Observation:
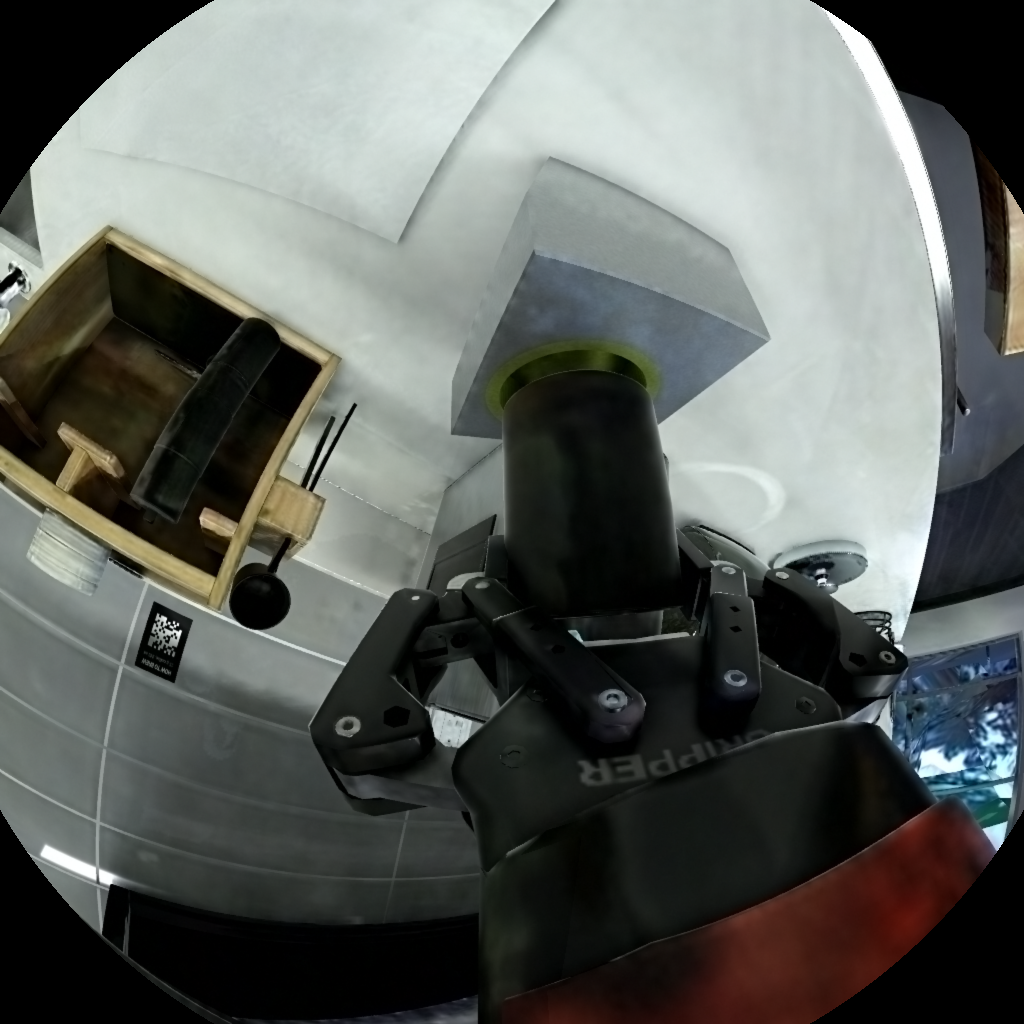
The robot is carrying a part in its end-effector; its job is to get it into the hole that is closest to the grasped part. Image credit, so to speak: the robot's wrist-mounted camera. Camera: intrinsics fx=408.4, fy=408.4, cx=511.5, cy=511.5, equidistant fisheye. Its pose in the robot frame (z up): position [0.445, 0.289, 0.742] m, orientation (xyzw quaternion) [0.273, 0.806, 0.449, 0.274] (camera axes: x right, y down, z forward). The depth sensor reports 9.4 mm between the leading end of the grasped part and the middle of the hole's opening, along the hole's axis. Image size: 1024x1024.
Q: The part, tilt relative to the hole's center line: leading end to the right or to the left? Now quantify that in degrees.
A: 0 degrees
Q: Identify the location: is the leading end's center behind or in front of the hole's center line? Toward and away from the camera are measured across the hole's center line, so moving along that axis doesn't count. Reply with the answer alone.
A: in front
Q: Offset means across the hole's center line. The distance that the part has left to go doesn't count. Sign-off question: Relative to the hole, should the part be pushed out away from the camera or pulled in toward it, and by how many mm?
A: Out away from the camera, 2.6 mm
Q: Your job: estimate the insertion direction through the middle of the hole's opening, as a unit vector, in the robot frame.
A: [0.03, -0.30, -0.95]
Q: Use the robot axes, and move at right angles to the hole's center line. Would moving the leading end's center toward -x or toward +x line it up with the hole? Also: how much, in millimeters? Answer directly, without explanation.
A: +x, 2.1 mm
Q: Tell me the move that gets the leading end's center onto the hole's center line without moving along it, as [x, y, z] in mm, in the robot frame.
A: [2.1, 1.7, -0.5]
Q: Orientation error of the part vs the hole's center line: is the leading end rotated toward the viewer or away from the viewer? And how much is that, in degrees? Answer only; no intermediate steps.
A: away, 1 degree
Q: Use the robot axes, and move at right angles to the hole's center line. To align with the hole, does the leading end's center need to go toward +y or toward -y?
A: +y
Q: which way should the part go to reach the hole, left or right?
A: left
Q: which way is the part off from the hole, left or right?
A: right
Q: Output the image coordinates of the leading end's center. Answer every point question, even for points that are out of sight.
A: [577, 411]
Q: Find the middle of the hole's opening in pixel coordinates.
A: [573, 395]
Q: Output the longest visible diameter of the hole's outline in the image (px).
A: 148 px
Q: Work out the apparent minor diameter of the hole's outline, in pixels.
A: 78 px
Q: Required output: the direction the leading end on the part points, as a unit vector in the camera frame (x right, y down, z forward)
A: [-0.04, -0.96, 0.29]
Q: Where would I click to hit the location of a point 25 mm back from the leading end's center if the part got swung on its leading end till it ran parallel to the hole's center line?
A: [583, 465]
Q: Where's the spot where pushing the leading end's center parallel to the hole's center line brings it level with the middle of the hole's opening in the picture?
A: [574, 392]
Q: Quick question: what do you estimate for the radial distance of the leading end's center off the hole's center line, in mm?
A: 2.7 mm
